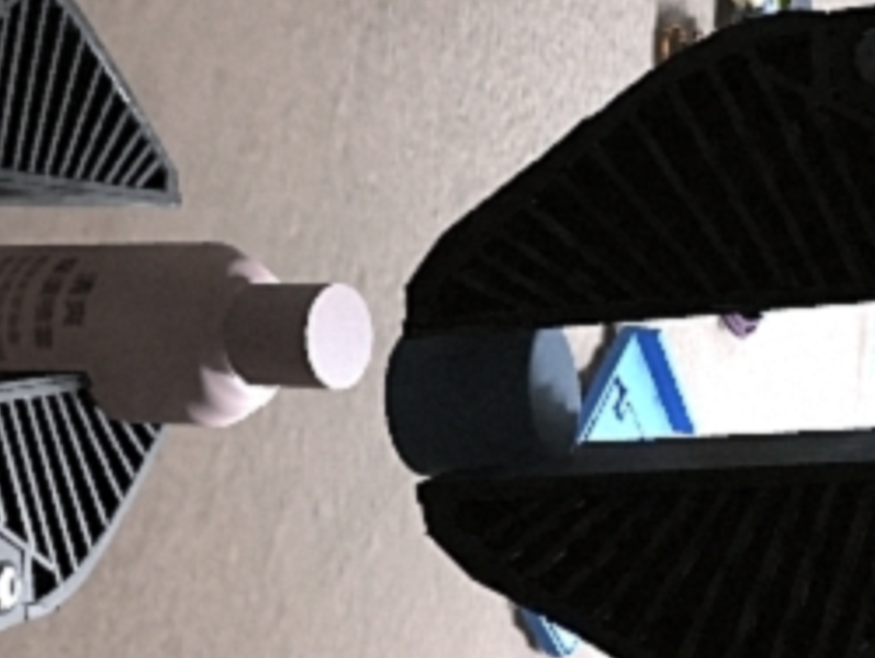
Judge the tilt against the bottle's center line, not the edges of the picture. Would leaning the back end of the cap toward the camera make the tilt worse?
No
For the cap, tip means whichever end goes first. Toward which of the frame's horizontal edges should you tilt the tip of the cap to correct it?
Toward the top edge
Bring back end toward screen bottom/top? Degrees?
Toward screen bottom, 5°
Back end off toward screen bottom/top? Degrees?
Toward screen top, 5°
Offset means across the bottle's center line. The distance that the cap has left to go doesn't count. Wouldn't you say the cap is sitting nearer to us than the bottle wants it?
Yes
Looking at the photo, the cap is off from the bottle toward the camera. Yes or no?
Yes
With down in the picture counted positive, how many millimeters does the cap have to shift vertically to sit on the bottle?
-7 mm
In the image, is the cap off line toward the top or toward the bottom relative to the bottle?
Toward the bottom
